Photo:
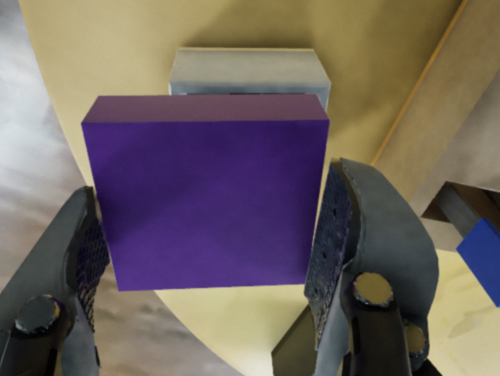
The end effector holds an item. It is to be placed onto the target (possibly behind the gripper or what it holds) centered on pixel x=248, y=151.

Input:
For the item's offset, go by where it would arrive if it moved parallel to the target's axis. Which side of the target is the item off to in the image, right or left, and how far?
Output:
Left, 14 mm
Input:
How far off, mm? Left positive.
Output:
14 mm
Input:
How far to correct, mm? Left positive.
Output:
-14 mm
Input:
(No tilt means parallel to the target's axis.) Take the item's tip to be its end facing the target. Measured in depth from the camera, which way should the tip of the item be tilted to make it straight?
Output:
Toward the camera
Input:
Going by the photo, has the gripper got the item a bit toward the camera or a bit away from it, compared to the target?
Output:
A bit toward the camera, 2 mm.
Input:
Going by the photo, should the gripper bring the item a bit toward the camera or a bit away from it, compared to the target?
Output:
A bit away from the camera, 2 mm.
